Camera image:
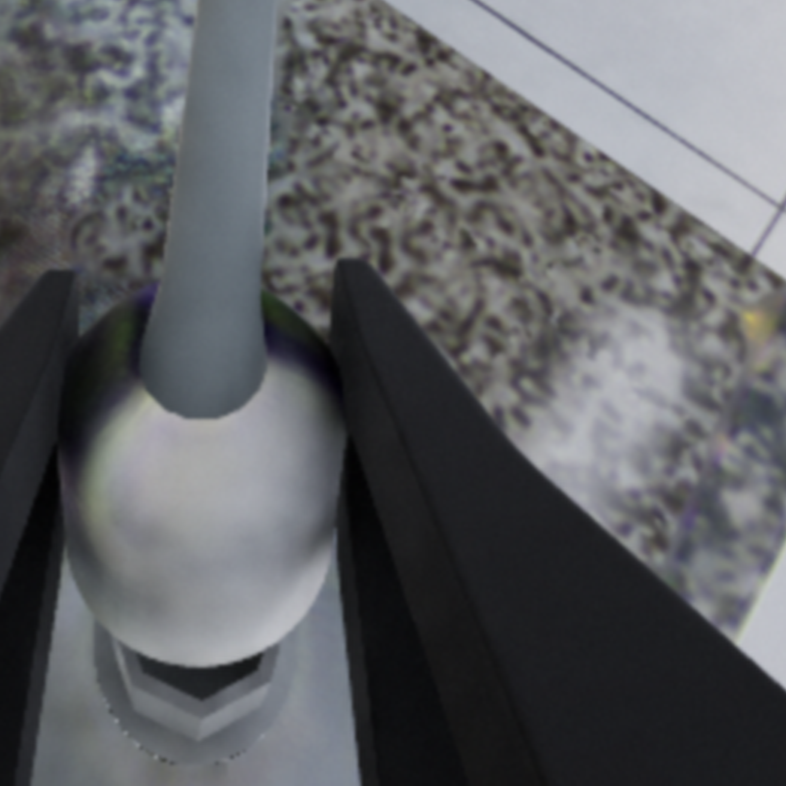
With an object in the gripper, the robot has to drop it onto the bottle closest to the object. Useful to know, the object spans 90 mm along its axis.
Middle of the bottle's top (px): (199, 602)
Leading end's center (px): (199, 517)
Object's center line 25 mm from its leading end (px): (203, 346)
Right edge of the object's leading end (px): (332, 518)
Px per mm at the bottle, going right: 9.3

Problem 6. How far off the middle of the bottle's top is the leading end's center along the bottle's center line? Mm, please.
Hard to tell when looking along the axis: about 20 to 36 mm. A look from the side would settle it.
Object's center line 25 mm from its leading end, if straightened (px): (207, 422)
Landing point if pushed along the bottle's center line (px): (193, 584)

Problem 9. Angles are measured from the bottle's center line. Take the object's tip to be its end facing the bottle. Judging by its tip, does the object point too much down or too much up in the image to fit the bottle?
down

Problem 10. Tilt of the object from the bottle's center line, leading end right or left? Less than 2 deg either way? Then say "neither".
neither

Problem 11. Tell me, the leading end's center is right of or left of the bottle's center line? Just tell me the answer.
Left

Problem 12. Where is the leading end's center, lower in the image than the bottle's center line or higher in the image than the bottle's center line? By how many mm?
1.7 mm higher

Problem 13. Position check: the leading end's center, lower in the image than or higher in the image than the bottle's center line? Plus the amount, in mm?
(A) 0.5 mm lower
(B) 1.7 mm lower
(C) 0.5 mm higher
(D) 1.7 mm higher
D
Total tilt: 14.4 deg
